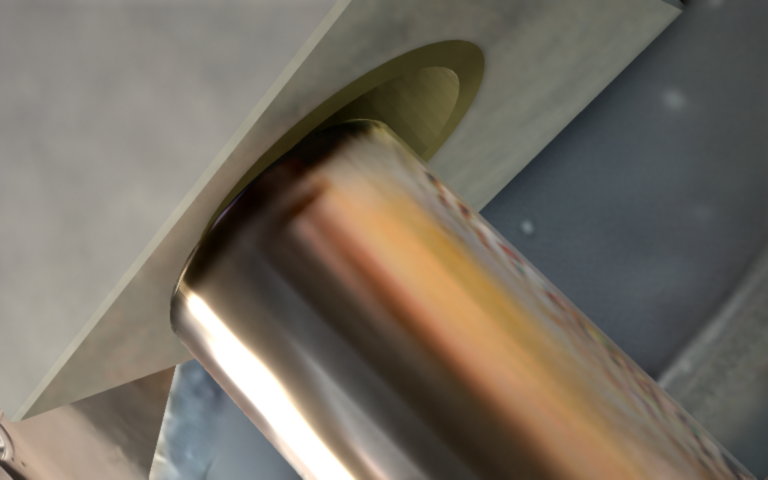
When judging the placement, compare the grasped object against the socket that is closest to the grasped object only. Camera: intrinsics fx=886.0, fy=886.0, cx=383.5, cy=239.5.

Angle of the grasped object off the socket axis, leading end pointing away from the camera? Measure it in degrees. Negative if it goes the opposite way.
0
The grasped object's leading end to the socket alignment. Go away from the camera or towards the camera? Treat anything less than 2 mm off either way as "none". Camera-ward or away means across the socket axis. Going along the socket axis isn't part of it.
away
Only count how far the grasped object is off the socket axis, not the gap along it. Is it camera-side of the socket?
Yes.
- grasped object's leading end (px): [280, 227]
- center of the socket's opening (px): [345, 174]
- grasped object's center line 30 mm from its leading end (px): [516, 464]
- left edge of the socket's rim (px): [229, 266]
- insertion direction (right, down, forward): [-0.61, -0.76, 0.24]
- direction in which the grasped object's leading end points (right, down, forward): [-0.70, -0.67, 0.24]
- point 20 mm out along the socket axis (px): [469, 326]
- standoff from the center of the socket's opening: 2.6 mm
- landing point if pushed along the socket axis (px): [264, 206]
